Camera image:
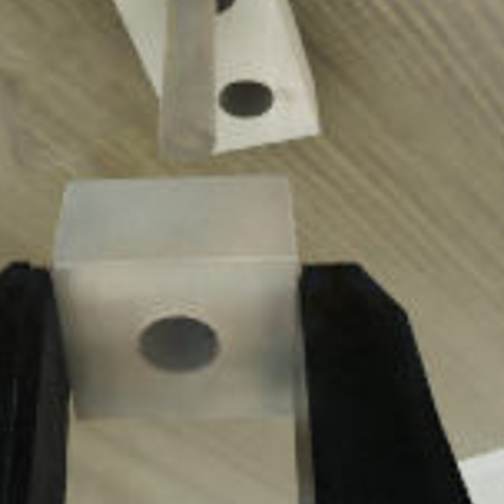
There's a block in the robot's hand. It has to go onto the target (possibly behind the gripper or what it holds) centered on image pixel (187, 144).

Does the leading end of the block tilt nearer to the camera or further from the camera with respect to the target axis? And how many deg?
Further, 10.6°

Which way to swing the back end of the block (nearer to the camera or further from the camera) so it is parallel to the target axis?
Further

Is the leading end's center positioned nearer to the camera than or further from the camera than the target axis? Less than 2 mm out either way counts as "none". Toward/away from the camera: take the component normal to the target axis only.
Further

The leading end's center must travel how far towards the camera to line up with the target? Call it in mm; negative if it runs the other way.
4
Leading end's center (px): (182, 253)
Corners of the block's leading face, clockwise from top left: (66, 178), (288, 171), (287, 322), (86, 328)
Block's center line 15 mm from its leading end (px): (179, 346)
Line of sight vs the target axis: 51.1°
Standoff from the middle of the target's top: 16 mm
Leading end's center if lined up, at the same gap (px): (184, 237)
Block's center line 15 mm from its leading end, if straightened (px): (178, 359)
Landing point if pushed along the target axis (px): (185, 160)
